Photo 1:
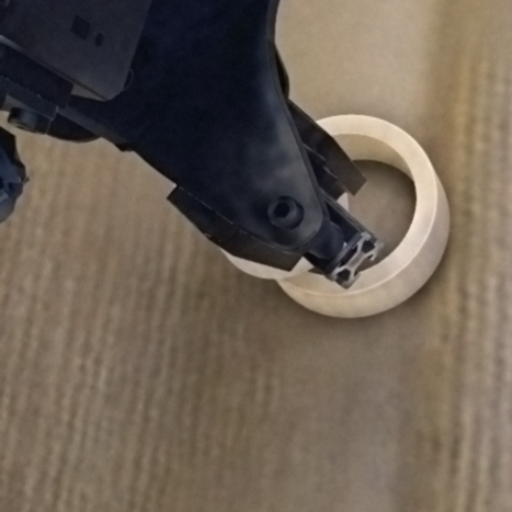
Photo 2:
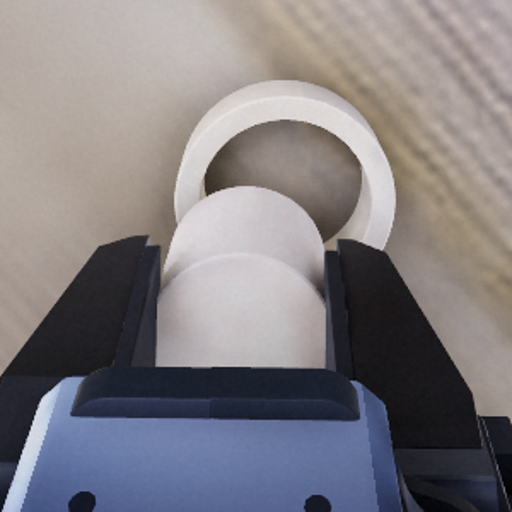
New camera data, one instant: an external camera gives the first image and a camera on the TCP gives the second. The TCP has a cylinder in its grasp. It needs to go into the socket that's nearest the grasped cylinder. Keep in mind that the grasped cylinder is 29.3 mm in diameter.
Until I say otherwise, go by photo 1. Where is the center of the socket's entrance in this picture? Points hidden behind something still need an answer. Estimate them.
(340, 202)
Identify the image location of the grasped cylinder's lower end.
(282, 215)
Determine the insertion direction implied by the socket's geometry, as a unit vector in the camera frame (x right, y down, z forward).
[0.20, 0.40, 0.90]
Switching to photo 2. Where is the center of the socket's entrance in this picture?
(285, 204)
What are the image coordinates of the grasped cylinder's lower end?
(247, 260)
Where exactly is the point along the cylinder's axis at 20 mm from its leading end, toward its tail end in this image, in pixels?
(243, 310)
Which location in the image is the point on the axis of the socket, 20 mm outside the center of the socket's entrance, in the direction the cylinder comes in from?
(289, 247)
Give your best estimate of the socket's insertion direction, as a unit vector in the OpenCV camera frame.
[-0.01, -0.15, 0.99]
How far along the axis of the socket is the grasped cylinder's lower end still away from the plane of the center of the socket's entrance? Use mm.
1 mm
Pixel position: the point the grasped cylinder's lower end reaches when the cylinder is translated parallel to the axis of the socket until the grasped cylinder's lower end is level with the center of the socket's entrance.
(247, 257)
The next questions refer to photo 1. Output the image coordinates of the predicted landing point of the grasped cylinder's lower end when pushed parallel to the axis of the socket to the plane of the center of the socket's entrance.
(283, 217)
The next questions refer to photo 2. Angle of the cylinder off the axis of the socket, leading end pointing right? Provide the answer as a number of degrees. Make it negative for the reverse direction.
1
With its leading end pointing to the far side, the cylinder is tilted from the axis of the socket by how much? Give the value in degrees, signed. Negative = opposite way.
0
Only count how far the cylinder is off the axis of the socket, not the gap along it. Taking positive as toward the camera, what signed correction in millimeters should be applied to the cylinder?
+10 mm
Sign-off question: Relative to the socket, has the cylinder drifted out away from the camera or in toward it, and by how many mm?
Out away from the camera, 10 mm
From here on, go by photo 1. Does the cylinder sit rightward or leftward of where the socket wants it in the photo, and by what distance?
Leftward, 12 mm
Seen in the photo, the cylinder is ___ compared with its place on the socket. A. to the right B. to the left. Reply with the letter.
B
